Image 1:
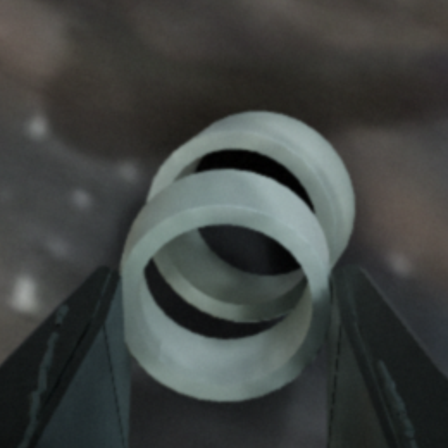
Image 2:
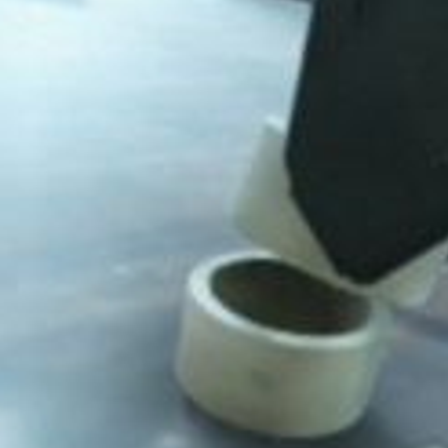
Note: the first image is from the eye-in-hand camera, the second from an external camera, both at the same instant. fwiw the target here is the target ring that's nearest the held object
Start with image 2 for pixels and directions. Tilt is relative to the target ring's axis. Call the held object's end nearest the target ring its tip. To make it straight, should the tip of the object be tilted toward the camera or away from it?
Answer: The tip should be tilted 10.7° away from the camera.
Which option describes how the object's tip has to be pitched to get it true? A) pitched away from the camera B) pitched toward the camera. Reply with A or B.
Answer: A
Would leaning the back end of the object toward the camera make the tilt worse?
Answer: No
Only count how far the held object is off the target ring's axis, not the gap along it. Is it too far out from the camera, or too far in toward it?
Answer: Too far in toward the camera, 0.7 mm.
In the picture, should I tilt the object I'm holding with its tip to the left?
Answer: No
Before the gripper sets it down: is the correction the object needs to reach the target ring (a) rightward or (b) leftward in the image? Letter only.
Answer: b
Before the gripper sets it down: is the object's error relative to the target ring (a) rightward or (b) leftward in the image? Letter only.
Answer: a
